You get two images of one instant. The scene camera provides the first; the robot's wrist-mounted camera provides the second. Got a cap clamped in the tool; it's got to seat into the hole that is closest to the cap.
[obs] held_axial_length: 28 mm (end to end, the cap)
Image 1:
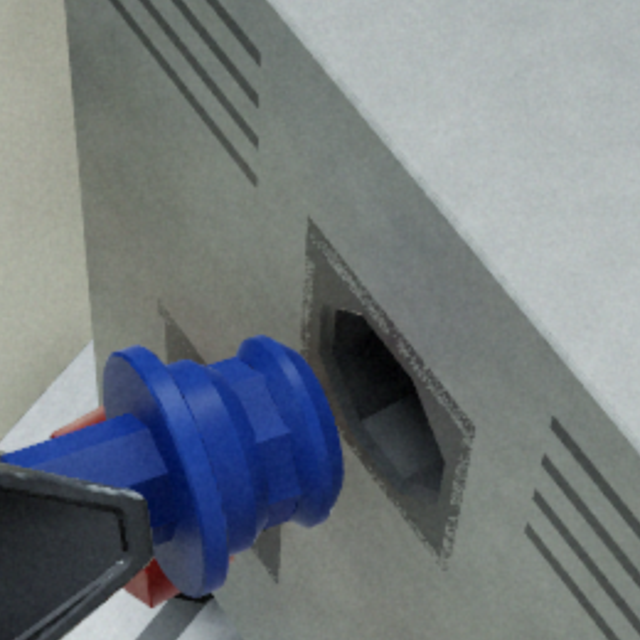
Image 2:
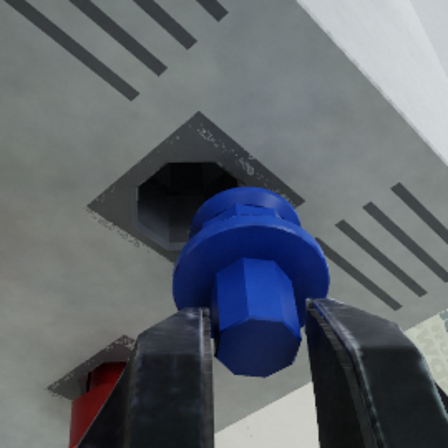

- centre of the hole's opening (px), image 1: (381,402)
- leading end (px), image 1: (308,423)
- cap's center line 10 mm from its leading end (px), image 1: (207,457)
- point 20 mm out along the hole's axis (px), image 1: (203,500)
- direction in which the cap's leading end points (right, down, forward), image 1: [0.91, -0.32, 0.27]
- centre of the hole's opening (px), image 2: (190,206)
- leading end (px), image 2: (244,228)
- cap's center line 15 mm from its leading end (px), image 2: (250,287)
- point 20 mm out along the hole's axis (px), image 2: (196,293)
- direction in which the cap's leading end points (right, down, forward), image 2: [-0.04, -0.65, 0.76]
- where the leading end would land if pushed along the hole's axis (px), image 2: (238,185)
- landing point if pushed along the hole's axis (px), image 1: (402,371)
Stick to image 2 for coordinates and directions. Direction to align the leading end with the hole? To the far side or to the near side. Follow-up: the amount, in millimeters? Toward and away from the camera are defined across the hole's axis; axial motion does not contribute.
4 mm to the far side
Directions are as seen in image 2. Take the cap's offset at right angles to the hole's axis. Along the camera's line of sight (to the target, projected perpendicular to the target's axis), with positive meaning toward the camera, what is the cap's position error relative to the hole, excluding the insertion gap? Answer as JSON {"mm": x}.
{"mm": 4}
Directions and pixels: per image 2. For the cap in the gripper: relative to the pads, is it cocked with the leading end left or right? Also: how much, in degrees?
1° left
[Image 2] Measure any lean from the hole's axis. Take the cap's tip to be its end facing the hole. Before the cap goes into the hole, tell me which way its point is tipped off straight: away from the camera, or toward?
Away
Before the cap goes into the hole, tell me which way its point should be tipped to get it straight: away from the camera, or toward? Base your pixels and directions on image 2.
Toward
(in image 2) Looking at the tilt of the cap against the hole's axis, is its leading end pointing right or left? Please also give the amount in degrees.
1° right
